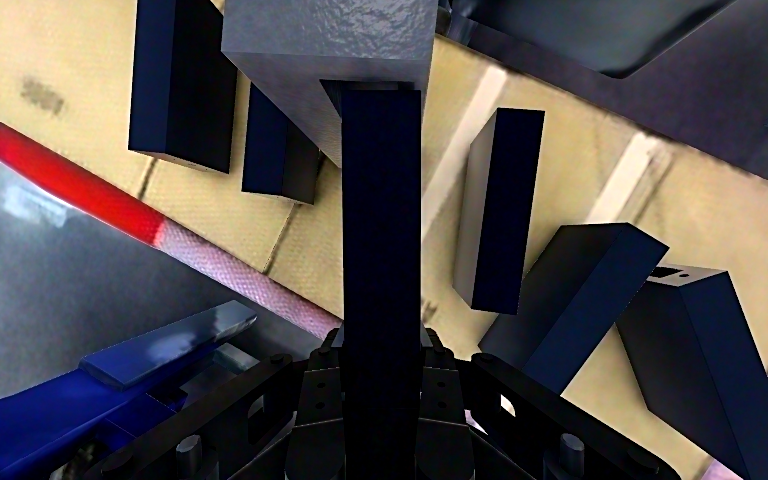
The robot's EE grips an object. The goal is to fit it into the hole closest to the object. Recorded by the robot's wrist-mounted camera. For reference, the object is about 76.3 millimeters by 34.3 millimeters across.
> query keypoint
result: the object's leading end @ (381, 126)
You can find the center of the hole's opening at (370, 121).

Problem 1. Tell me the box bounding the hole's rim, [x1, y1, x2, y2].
[318, 79, 401, 147]

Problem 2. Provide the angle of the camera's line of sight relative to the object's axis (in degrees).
68°

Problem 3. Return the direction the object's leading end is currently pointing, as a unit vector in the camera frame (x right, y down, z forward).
[-0.01, -1.00, -0.05]

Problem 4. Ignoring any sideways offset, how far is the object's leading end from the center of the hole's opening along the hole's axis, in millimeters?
4.8 mm

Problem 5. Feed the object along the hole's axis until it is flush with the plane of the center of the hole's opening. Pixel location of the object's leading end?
(382, 118)

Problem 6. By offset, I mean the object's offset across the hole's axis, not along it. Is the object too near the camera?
Yes

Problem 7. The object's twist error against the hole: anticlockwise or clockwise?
The twist error is clockwise.

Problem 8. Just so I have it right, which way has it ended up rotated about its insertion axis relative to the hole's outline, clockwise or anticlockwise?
Clockwise

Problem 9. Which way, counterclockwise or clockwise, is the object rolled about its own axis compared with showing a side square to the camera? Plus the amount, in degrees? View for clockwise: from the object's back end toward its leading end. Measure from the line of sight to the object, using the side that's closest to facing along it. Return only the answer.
0°

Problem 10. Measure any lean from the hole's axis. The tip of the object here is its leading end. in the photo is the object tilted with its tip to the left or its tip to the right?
left

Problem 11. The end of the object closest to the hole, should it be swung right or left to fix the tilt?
It should be swung right.
